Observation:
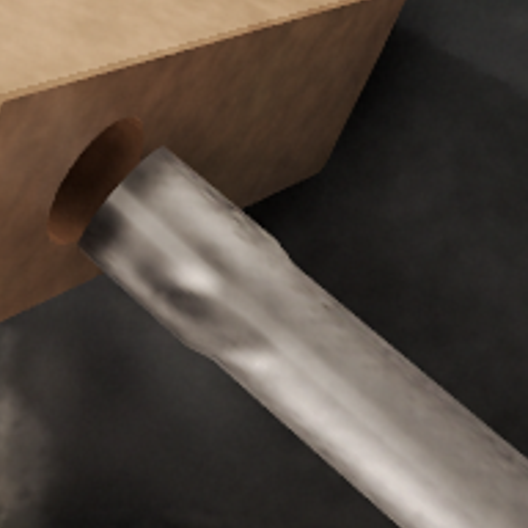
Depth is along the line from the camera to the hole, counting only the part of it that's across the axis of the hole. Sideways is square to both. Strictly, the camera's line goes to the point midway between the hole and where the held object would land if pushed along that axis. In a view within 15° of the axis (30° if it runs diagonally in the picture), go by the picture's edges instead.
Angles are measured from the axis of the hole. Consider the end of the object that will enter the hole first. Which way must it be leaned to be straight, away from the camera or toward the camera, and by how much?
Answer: Away from the camera, 12°
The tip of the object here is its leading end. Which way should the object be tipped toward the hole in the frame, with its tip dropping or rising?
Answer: dropping
